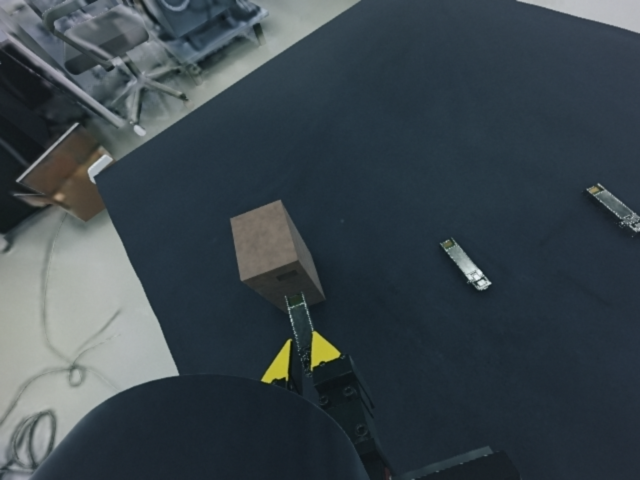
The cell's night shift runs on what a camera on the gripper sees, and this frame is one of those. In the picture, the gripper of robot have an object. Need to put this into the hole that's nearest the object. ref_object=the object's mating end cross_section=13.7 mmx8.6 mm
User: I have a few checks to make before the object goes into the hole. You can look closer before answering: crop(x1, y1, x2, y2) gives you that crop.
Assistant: crop(250, 250, 360, 360)
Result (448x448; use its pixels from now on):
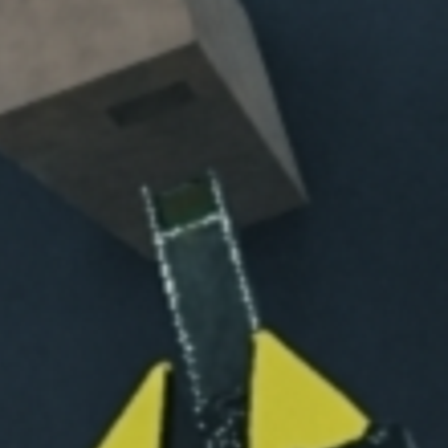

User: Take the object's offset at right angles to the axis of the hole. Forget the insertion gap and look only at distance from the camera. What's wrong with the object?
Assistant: Too far from the camera.

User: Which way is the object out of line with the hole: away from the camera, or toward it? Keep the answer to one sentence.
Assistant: It is out of line away from the camera.

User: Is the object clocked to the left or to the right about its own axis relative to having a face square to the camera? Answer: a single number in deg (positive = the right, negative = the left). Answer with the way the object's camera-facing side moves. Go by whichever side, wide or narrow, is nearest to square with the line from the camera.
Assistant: -9.9

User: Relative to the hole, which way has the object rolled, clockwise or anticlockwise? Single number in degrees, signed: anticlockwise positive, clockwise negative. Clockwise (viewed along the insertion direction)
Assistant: -1.1
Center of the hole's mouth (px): (152, 104)
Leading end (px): (182, 180)
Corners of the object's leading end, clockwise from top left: (140, 186), (211, 160), (222, 175), (154, 200)
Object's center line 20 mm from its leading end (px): (210, 283)
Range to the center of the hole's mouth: 21.2 cm
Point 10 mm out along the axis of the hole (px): (165, 153)
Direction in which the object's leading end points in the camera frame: [-0.29, -0.80, 0.53]
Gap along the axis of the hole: 12.9 mm
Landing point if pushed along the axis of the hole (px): (165, 118)
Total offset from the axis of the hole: 8.1 mm
